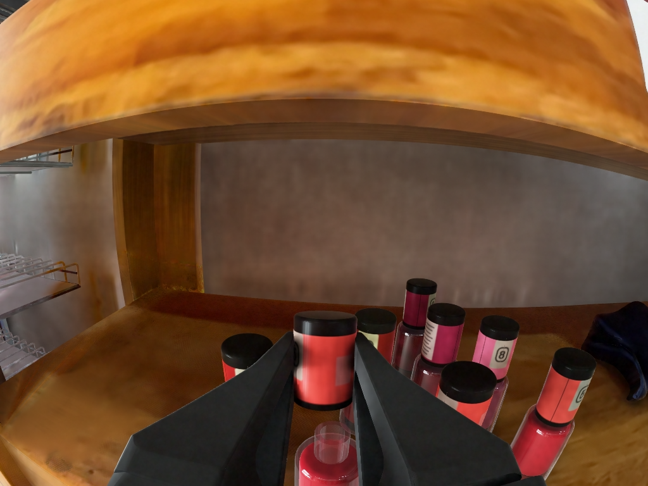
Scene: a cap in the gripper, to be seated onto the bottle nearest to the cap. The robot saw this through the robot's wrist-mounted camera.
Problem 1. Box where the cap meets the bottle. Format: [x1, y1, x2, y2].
[220, 296, 410, 486]
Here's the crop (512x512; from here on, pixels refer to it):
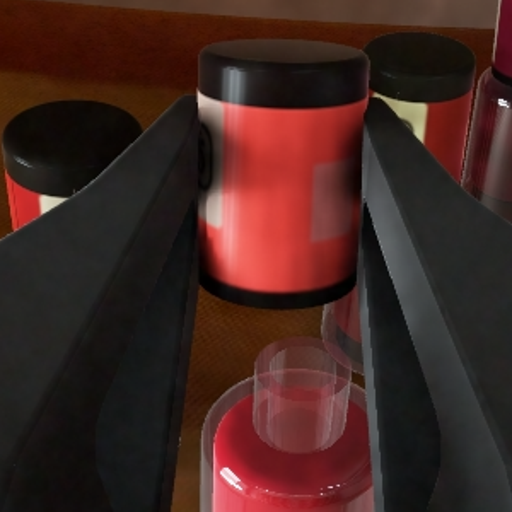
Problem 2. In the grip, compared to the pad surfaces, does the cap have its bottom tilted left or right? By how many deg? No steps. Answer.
Left, 1 deg
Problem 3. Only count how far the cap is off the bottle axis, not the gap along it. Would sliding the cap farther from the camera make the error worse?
Yes
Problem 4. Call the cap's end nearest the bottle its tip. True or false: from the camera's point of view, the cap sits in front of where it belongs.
False
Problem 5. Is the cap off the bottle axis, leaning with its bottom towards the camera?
Yes
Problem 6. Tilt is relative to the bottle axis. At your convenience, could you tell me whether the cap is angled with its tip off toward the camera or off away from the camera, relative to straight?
Toward
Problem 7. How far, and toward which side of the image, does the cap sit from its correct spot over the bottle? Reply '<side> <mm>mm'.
left 4mm
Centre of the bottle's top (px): (303, 367)
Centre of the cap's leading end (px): (276, 275)
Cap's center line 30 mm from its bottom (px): (283, 63)
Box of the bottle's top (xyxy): [253, 335, 352, 401]
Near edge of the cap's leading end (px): (273, 309)
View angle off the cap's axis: 66 deg
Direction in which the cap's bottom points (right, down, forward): [-0.03, 1.00, -0.07]
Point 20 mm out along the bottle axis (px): (310, 255)
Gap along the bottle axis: 10 mm
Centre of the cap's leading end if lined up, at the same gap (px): (306, 314)
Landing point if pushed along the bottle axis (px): (274, 329)
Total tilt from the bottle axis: 15 deg
